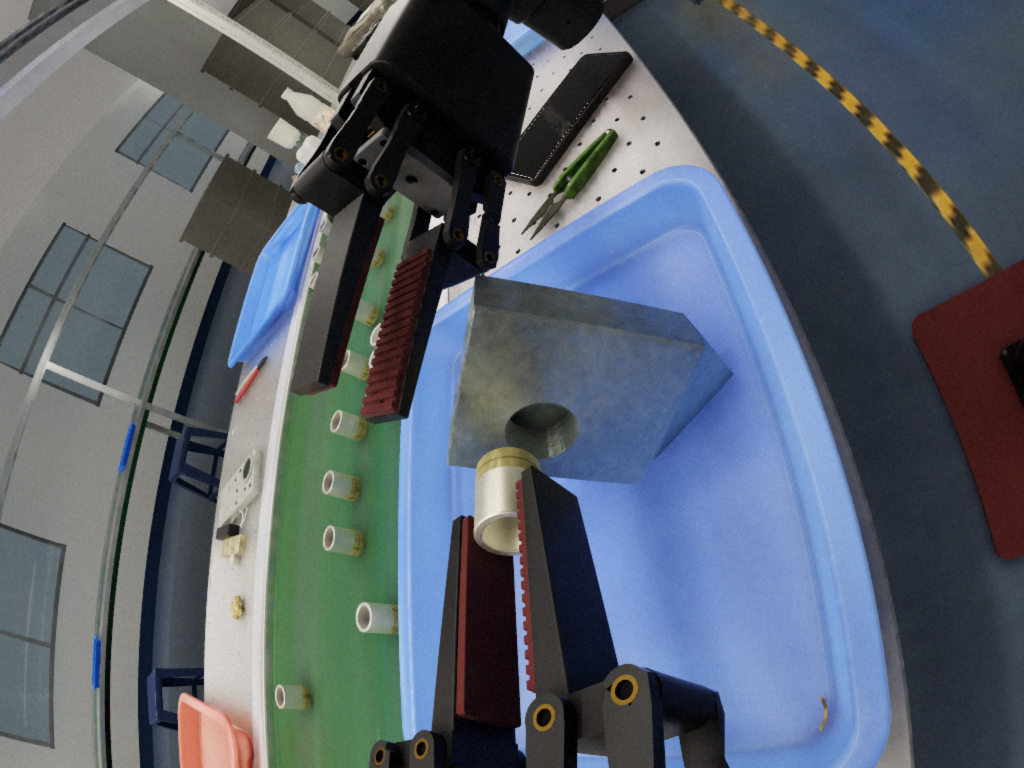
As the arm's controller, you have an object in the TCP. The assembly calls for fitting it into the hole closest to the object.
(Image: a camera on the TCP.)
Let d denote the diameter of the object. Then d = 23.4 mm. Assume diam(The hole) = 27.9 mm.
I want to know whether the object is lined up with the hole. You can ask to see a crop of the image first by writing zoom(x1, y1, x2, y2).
zoom(410, 350, 640, 580)
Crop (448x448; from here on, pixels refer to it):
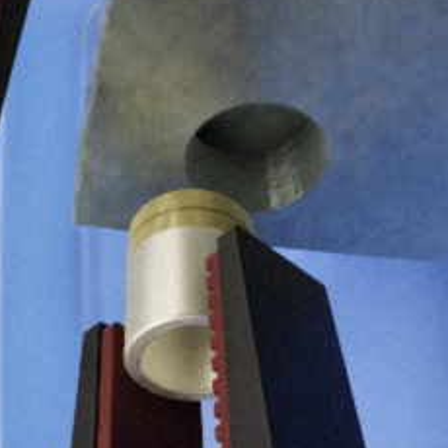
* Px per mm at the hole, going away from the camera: 3.9
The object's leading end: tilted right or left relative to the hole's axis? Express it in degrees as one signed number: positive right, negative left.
1
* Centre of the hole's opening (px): [256, 159]
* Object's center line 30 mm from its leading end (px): [195, 361]
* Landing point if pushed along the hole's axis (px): [188, 187]
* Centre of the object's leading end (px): [191, 235]
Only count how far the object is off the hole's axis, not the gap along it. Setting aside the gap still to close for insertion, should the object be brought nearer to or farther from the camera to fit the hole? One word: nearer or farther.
nearer
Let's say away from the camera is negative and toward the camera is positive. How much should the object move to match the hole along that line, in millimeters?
+5.4 mm
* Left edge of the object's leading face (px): [129, 239]
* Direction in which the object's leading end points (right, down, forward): [-0.03, -0.56, 0.83]
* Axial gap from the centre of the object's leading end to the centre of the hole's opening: 13.3 mm
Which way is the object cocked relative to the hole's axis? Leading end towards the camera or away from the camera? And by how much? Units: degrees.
Away, 1 deg
